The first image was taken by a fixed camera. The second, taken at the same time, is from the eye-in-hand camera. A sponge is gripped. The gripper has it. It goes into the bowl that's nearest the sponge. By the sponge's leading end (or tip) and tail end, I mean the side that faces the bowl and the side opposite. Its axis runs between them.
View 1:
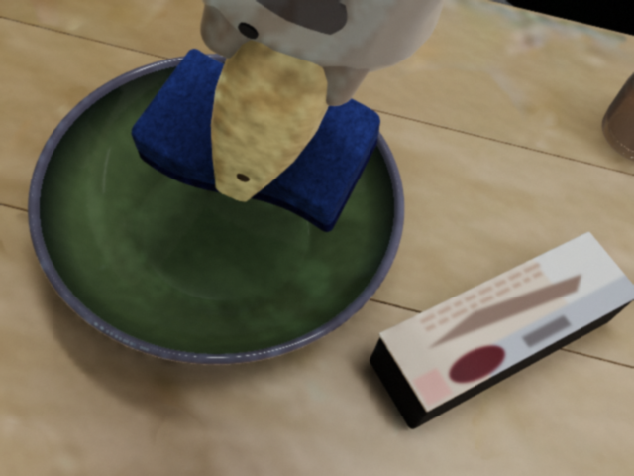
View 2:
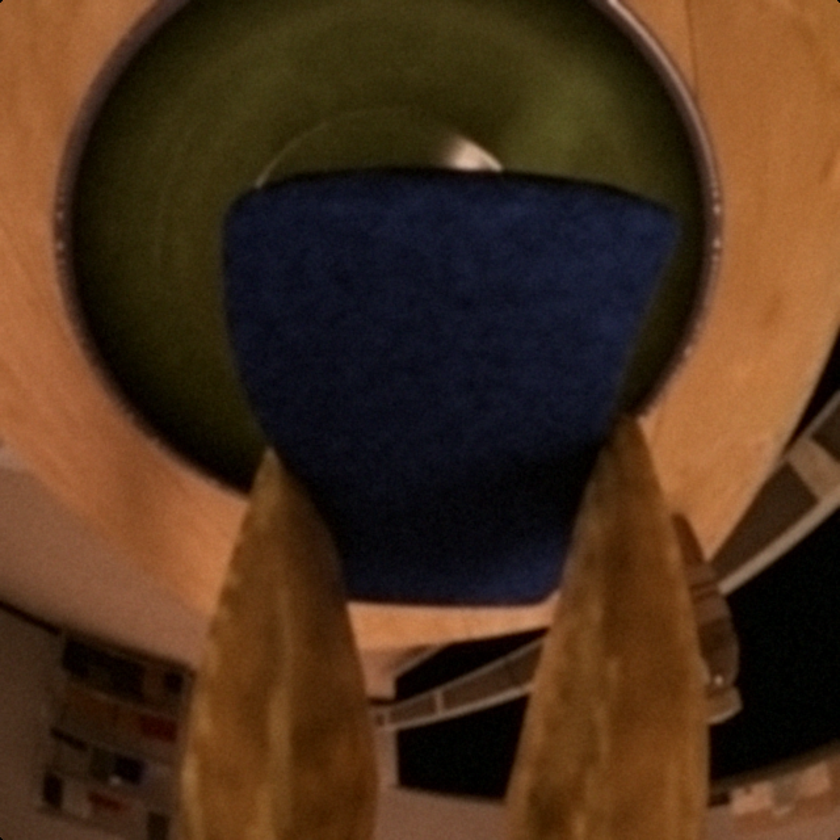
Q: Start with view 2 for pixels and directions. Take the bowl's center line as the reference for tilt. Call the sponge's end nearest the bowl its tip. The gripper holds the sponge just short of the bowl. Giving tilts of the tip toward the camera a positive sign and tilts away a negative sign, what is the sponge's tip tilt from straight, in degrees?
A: -4°
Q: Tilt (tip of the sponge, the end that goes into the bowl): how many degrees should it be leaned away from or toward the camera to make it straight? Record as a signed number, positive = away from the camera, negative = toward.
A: -4°
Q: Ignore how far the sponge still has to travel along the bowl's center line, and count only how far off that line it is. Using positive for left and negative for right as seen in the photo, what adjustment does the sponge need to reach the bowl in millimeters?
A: +14.8 mm
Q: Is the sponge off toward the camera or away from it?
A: away
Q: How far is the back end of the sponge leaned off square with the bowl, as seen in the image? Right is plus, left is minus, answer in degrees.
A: -5°
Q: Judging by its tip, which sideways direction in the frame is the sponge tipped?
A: Right
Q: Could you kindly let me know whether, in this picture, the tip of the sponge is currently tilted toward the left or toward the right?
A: The tip is tilted toward the right.
